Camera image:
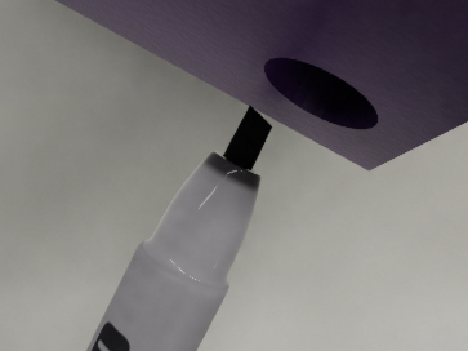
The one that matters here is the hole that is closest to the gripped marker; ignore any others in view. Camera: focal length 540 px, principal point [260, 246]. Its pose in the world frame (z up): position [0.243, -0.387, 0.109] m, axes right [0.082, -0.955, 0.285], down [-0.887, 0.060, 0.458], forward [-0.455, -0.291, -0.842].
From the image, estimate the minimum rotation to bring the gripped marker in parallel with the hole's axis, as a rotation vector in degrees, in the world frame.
[6, 13, -6]
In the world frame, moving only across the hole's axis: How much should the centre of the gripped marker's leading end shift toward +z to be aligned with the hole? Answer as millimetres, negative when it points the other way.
12.7
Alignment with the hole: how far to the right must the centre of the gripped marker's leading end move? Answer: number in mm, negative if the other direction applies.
6.0
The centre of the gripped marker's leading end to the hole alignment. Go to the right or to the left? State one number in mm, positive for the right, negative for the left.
6.0
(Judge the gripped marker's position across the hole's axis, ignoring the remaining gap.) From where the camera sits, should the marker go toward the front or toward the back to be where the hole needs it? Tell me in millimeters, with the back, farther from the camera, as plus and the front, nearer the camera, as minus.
-12.0 mm
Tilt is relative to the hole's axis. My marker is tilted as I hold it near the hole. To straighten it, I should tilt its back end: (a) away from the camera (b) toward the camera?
b
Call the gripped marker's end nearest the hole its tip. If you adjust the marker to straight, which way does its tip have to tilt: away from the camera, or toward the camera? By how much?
Away from the camera, 15 degrees
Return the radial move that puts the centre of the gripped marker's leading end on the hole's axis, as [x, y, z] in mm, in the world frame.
[3.5, -2.6, 12.7]
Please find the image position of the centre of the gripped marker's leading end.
[263, 112]
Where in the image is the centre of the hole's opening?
[320, 96]
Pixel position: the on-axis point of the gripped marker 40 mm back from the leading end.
[151, 331]
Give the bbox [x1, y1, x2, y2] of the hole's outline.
[264, 57, 377, 129]
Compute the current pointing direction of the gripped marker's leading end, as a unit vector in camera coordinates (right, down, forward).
[0.46, -0.86, -0.21]
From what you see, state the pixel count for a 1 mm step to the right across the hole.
7.7
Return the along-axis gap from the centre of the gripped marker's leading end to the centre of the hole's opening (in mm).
2.1 mm
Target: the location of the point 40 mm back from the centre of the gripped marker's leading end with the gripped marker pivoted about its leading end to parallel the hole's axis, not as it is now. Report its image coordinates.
[139, 349]
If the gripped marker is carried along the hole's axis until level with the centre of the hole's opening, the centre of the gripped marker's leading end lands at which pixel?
[269, 100]
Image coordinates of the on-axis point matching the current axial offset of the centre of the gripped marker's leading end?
[312, 109]
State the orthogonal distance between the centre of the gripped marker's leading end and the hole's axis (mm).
13.4 mm
